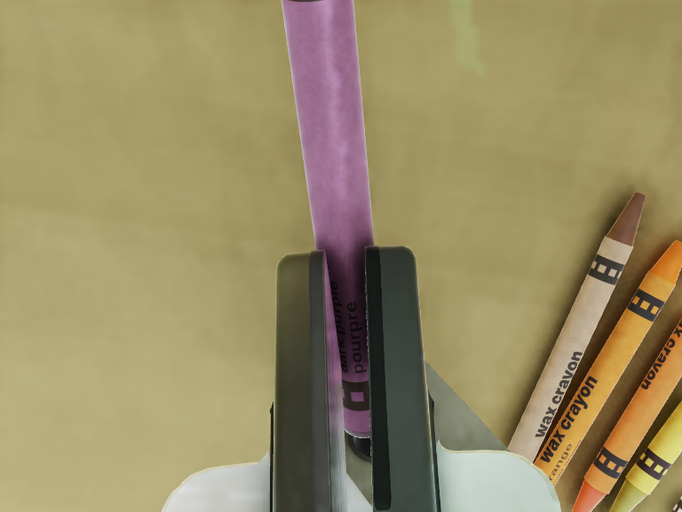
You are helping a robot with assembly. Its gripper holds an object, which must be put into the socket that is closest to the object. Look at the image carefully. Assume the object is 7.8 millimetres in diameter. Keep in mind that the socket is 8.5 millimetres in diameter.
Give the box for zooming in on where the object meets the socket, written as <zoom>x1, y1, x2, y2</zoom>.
<zoom>210, 212, 510, 512</zoom>
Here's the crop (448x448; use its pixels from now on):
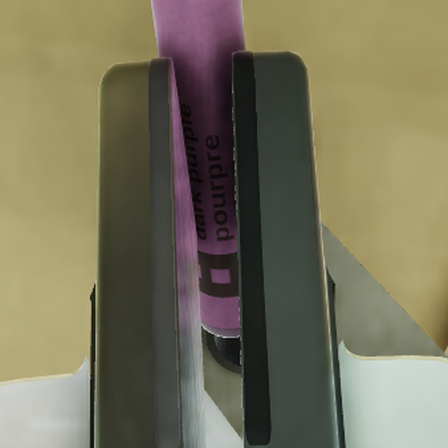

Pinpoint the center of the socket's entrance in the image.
[250, 334]

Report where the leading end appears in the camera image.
[231, 313]

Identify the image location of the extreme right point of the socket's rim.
[287, 332]

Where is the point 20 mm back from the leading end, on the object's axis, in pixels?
[215, 171]

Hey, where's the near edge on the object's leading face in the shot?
[233, 340]

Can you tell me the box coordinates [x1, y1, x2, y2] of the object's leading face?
[197, 287, 266, 340]

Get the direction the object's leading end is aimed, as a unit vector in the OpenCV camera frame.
[0.10, 0.81, 0.58]

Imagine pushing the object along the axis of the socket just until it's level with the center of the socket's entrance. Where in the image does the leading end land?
[236, 369]

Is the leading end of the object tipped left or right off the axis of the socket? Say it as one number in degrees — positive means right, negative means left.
+1

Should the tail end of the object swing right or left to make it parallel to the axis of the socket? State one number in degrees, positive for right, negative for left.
+1

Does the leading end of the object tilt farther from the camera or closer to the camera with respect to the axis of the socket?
closer

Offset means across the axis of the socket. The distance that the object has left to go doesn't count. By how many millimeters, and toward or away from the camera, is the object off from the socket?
4.4 mm toward the camera.

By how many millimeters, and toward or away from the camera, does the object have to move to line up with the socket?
4.4 mm away from the camera.

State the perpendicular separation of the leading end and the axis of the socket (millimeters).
4.8
